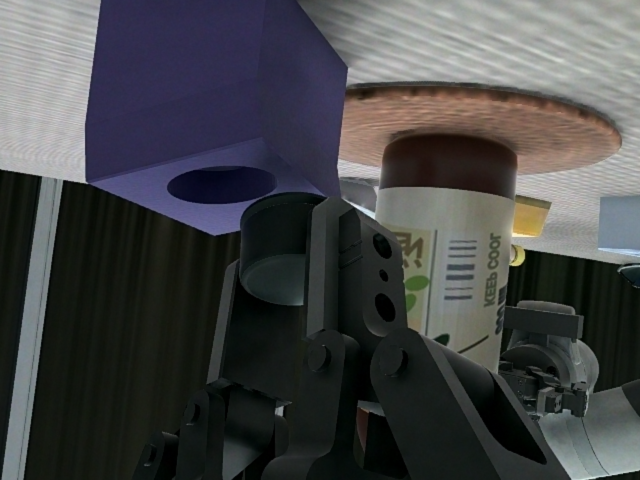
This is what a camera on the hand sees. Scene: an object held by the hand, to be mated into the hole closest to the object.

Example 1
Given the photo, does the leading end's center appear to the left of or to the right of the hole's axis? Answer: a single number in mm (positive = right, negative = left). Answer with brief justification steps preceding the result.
Leading end at (295, 224), hole at (223, 186)
Gap along the axis ≈ 13.2 mm
Pushed straight in, it lands at (290, 179)
Its miss has a component of 67.1 px right
Scale that way ≈ 3.62 px/mm
Offset = 67.1 / 3.62 = 18.5 mm
So: 18.5

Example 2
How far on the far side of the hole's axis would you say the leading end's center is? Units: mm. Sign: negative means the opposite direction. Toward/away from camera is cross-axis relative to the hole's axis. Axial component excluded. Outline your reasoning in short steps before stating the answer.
Leading end at (295, 224), hole at (223, 186)
Gap along the axis ≈ 13.2 mm
Pushed straight in, it lands at (290, 179)
Its miss has a component of 2.2 px to the near side
Scale that way ≈ 1.25 px/mm
Offset = 2.2 / 1.25 = 1.8 mm
So: -1.8

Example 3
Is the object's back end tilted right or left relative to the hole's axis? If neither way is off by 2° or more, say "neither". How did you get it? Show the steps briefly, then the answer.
Leading end at (295, 224)
10 mm back along its center line: (295, 256)
If it were straight, that would be at (298, 260)
The difference has a component of 3.7 px left
At about 3.76 px/mm, that's 3.7 / 3.76 = 1.0 mm
Its back end leans asin(1.0 / 10) = 6° that way, so its leading end points right
So: Left

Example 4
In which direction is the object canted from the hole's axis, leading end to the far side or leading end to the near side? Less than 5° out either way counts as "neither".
Far side
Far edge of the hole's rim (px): (228, 203)
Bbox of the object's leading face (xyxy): [240, 191, 349, 253]
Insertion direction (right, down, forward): [-0.11, -0.96, 0.24]
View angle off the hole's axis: 70°
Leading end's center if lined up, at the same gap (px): (226, 232)
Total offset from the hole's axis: 18.6 mm
